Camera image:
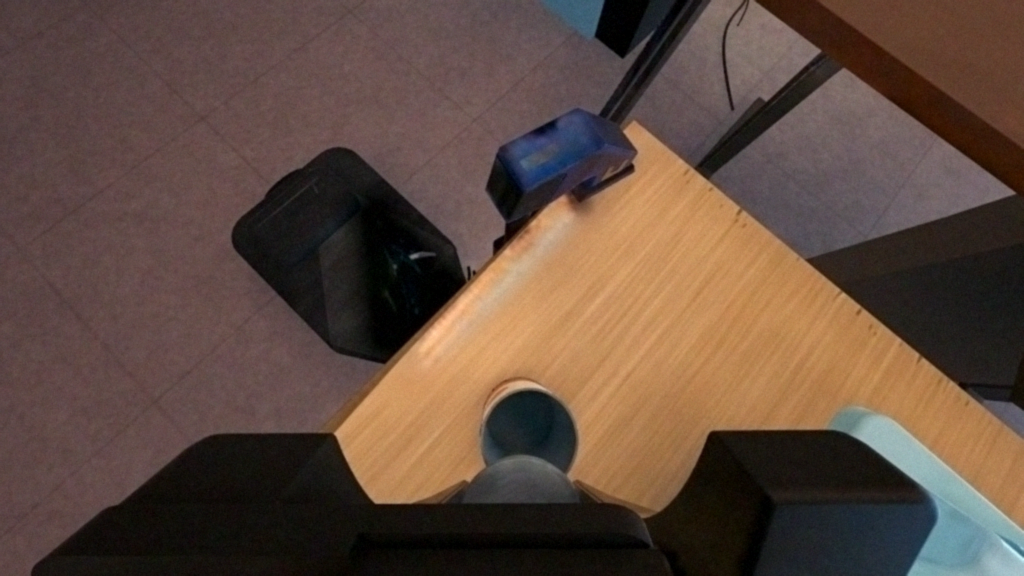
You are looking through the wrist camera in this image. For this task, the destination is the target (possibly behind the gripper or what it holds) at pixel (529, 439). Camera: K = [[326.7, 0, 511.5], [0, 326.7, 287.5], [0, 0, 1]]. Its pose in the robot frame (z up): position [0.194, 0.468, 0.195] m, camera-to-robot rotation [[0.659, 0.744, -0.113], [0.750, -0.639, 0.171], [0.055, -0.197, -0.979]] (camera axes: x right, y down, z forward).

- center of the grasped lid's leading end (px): (520, 503)
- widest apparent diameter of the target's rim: 101 px
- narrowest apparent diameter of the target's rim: 93 px
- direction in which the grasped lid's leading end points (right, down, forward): [0.01, -0.11, 0.99]
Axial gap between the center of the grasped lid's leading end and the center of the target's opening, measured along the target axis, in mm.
Hard to tell when looking along the axis: probably 9 to 26 mm. A side view would settle it.
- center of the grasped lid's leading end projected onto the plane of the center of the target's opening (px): (518, 490)
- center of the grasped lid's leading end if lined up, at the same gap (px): (533, 447)
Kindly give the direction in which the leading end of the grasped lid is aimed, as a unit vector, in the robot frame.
[-0.19, 0.25, -0.95]
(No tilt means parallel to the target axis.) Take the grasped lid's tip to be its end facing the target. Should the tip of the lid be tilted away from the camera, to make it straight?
Yes
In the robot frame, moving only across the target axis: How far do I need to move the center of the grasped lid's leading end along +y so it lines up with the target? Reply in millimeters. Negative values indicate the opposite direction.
17
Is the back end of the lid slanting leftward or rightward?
It slants leftward.
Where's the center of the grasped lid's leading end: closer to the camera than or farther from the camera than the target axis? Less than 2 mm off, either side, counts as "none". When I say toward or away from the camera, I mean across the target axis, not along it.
farther
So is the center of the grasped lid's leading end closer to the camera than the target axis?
no
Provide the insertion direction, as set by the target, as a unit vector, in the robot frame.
[0.00, 0.00, -1.00]
